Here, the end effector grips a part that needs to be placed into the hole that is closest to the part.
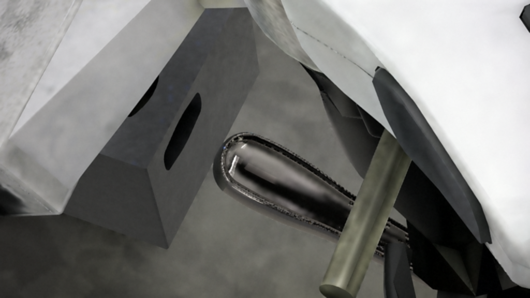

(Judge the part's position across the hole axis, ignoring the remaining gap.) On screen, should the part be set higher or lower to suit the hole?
higher
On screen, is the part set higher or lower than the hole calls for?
lower
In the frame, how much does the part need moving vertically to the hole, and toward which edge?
2.2 mm, toward the top edge
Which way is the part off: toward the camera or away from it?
Toward the camera, 1.9 mm.
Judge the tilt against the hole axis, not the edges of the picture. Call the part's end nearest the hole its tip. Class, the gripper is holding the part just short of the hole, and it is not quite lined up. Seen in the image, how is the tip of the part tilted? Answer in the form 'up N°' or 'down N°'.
up 10°
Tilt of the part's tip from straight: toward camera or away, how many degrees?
Toward, 20°
